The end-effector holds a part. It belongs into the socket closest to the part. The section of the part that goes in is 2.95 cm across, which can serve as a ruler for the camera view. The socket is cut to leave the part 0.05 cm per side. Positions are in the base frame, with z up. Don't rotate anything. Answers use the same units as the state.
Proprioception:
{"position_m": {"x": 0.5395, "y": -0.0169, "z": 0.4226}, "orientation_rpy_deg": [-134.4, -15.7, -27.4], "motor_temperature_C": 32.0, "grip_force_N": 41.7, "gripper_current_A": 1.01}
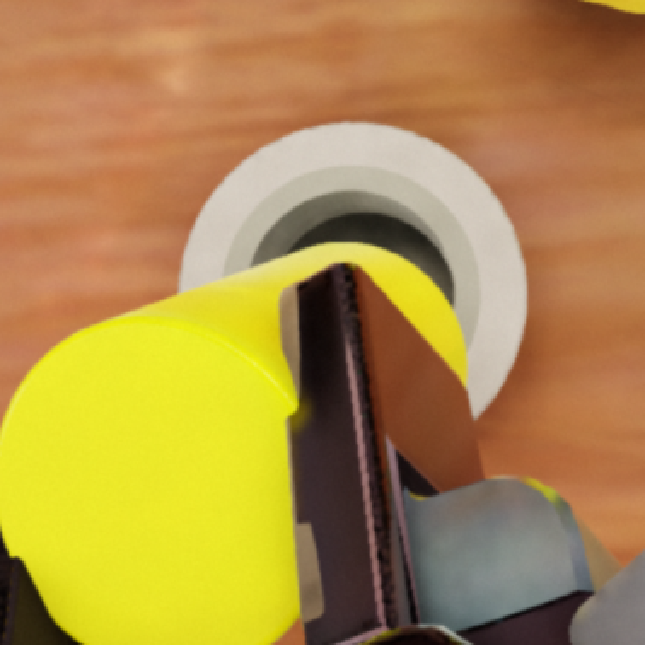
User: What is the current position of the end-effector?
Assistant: {"x": 0.5395, "y": -0.0169, "z": 0.4226}
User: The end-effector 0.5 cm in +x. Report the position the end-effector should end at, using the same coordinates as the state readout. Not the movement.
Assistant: {"x": 0.5445, "y": -0.0169, "z": 0.4226}
